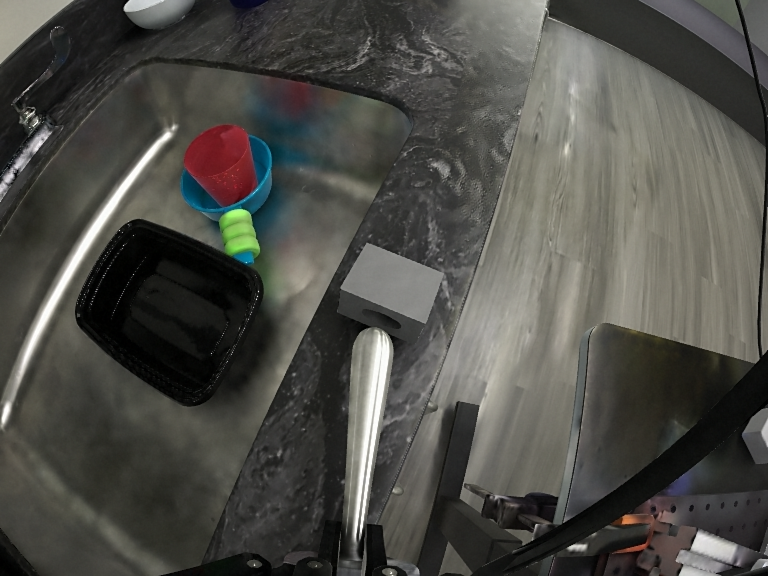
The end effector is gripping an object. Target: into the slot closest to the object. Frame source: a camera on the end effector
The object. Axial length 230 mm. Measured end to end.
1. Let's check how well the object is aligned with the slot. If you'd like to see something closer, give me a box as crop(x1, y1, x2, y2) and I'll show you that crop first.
crop(220, 240, 470, 490)
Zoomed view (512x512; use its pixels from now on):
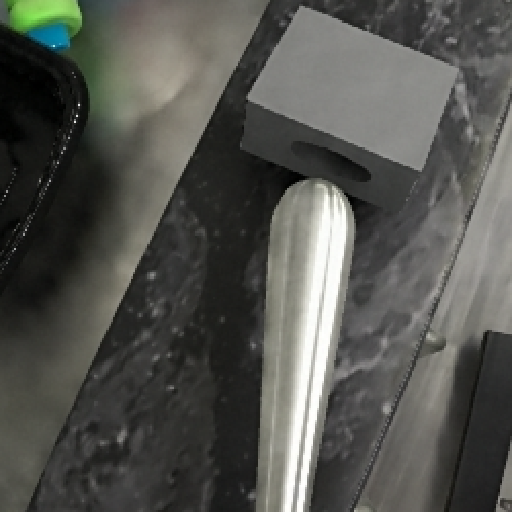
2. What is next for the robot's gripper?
Swing the object's tail end 17° left and 5° towards the camera, pivoting on its leading end. Shift the object 0.8 mm right and 2.1 mm away from the camera. Then guide it straight in.
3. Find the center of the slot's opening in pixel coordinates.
(330, 161)
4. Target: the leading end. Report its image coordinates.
(318, 179)
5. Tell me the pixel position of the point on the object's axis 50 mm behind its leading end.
(297, 378)
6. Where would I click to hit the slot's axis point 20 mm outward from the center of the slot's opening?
(301, 224)
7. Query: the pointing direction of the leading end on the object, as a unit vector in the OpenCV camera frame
[0.09, -0.85, 0.52]
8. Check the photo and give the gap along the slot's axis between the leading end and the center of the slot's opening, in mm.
7.5 mm
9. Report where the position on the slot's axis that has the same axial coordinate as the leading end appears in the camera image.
(320, 184)
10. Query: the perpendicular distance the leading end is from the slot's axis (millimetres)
2.3 mm
